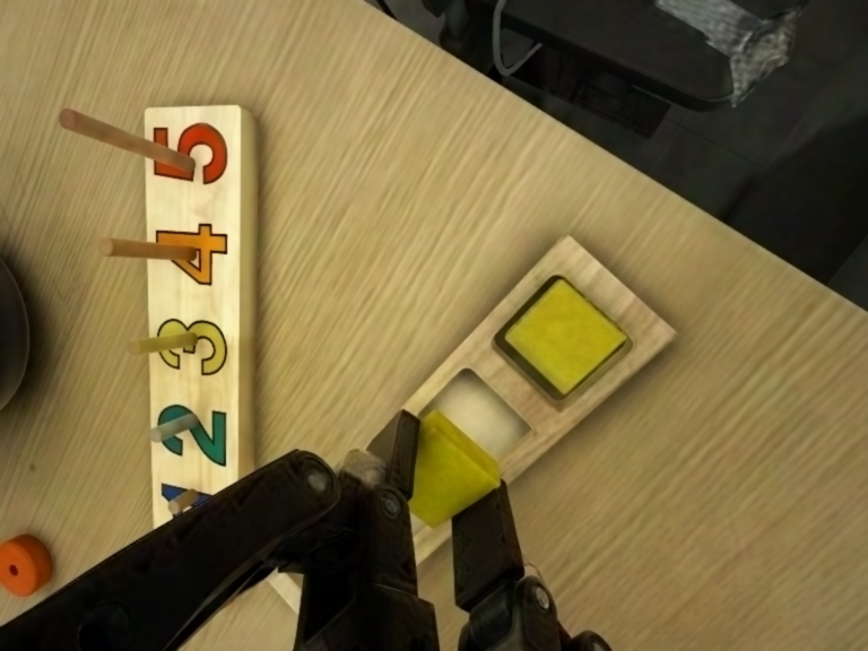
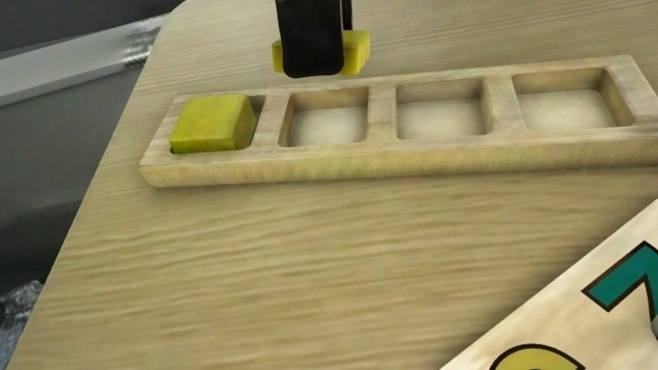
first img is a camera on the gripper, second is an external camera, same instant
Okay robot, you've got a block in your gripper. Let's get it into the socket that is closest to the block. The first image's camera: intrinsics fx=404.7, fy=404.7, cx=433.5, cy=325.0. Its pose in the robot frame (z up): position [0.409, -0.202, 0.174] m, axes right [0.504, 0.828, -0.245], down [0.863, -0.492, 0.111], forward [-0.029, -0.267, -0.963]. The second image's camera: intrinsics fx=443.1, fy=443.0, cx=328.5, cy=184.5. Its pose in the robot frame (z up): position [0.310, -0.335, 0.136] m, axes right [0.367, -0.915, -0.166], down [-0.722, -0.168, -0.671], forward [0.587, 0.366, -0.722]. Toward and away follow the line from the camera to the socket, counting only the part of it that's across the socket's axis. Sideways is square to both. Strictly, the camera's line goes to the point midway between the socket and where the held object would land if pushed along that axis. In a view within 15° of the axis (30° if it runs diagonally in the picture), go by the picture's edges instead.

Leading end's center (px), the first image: [435, 459]
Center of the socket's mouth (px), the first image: [469, 430]
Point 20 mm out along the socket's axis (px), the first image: [460, 449]
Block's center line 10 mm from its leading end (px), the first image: [433, 481]
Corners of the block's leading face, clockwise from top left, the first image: [372, 456], [436, 406], [499, 462], [434, 505]
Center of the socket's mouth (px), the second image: [324, 115]
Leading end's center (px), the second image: [324, 64]
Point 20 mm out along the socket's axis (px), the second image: [316, 77]
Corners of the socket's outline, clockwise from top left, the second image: [290, 92], [369, 85], [365, 142], [275, 147]
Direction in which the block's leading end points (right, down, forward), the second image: [0.02, 0.88, 0.47]
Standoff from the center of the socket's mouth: 28.7 mm
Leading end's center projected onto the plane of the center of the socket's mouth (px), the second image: [335, 121]
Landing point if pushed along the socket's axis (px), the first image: [452, 429]
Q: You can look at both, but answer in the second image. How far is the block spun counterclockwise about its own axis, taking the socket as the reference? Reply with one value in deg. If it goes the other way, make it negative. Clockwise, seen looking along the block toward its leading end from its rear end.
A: -6
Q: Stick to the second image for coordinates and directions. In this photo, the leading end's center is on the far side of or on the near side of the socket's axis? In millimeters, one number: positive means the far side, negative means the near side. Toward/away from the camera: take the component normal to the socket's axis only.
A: -6.0
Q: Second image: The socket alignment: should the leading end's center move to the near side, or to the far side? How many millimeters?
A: 6.0 mm to the far side
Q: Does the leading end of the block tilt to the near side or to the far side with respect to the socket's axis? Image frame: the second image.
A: Near side
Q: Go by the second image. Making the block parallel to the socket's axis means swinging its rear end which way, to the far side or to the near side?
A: Near side
